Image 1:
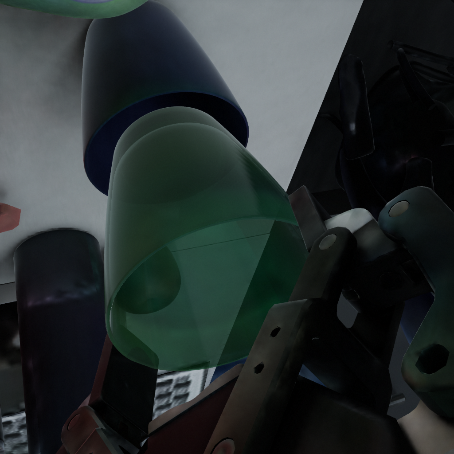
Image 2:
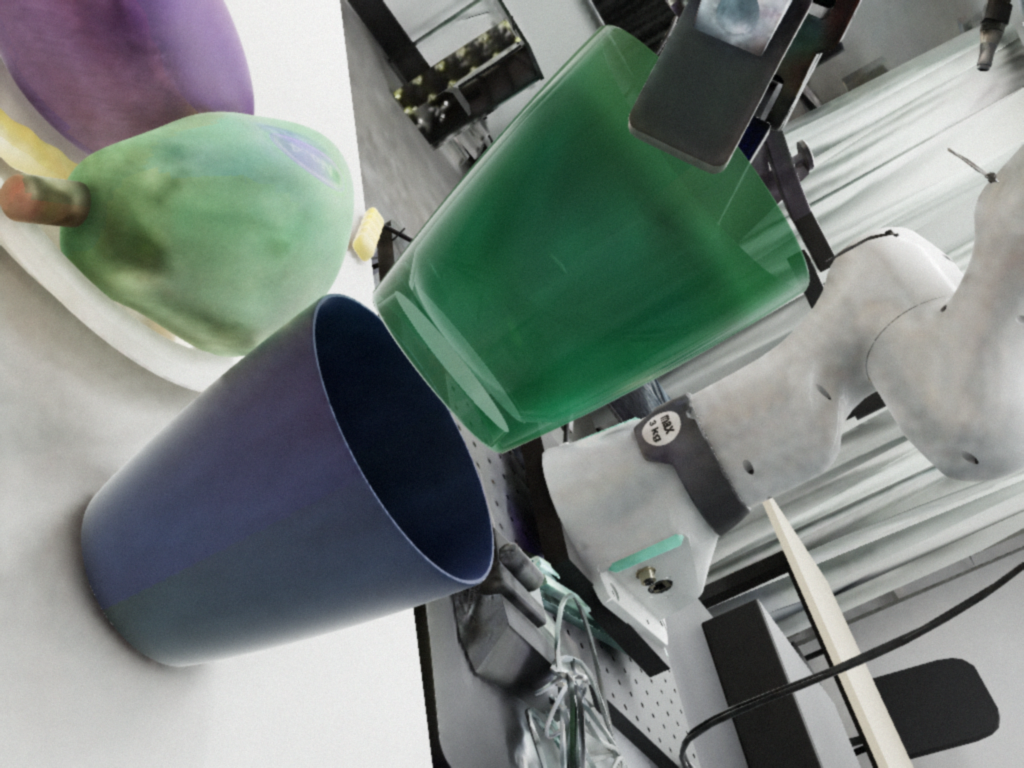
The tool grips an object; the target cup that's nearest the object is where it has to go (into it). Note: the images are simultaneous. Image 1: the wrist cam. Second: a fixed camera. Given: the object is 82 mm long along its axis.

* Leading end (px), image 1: (171, 156)
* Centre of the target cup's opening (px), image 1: (169, 152)
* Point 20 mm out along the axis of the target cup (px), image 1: (180, 186)
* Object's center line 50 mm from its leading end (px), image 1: (202, 235)
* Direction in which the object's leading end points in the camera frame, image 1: [-0.30, -0.68, 0.67]
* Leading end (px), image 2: (436, 374)
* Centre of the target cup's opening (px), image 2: (407, 436)
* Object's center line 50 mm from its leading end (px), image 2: (596, 246)
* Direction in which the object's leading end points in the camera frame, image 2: [-0.78, 0.62, 0.07]
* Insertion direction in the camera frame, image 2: [-0.86, 0.46, 0.24]
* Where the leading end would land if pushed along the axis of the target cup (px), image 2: (397, 395)
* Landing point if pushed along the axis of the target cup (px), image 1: (165, 136)

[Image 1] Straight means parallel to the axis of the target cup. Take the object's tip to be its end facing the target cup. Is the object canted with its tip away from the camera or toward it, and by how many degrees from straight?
Tip away from the camera, 14°

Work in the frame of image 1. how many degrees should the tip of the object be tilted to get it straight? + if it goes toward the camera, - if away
+14°

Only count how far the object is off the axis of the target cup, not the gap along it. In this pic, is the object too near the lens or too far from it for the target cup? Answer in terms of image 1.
Too near

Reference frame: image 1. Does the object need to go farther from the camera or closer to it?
Farther from the camera, by 12.2 mm.

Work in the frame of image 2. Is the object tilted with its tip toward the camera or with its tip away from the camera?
It's tilted 10° with its tip toward the camera.
